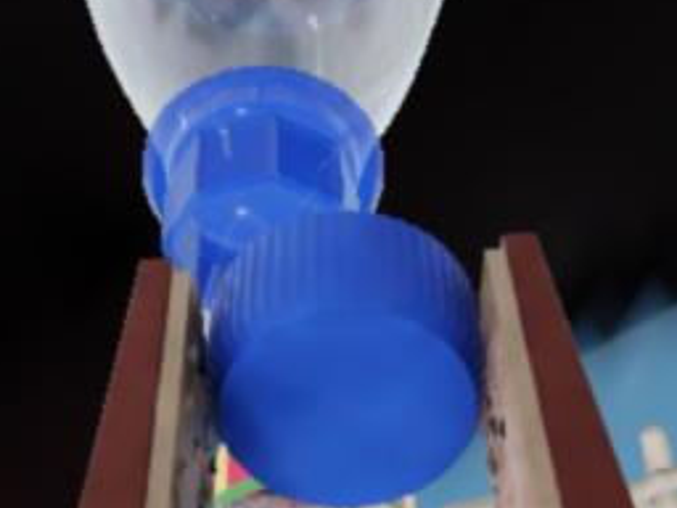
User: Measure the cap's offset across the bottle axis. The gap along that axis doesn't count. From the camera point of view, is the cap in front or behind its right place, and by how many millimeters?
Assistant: In front, 2.1 mm
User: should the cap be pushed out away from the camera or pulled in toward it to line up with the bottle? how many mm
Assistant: pushed out away from the camera, 2.1 mm
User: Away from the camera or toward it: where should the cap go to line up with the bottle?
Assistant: Away from it
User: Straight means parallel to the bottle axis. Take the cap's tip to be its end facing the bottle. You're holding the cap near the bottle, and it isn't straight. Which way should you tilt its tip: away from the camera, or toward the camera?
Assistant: toward
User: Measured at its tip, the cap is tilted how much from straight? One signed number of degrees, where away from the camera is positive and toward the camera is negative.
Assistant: +7°
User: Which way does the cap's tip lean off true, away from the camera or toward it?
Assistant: Away
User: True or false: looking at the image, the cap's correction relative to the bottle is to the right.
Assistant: False
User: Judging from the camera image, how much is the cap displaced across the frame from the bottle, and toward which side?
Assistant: 9.5 mm toward the right
